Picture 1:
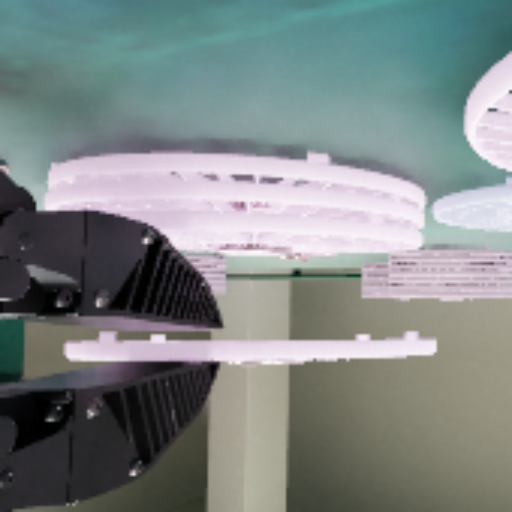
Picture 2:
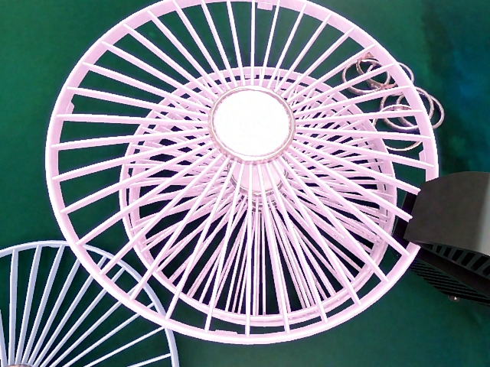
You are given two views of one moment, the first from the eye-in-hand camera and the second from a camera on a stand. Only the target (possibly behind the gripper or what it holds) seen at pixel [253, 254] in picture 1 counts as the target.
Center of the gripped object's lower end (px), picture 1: [268, 333]
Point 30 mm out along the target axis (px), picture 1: [251, 326]
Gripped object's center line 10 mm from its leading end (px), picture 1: [267, 357]
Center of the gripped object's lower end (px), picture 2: [249, 137]
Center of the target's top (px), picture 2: [258, 165]
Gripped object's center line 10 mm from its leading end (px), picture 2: [251, 123]
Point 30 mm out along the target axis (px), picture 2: [261, 132]
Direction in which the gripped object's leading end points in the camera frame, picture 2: [-0.08, 0.33, 0.94]
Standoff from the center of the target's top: 33.2 mm
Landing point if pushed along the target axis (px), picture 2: [247, 173]
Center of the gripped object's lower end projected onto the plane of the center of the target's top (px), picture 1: [269, 254]

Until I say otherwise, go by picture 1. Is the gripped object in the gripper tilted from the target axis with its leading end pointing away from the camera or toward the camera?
Away

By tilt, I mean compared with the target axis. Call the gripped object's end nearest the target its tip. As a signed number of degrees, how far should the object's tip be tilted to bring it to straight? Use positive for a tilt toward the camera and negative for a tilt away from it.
+5°

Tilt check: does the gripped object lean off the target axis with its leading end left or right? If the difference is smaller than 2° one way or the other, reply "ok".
ok

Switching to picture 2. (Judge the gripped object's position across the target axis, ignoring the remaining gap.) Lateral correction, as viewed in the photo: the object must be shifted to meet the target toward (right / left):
Right

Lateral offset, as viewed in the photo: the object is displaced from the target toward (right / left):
Left

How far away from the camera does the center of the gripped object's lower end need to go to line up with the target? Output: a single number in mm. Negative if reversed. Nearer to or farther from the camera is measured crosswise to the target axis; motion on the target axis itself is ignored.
4.6
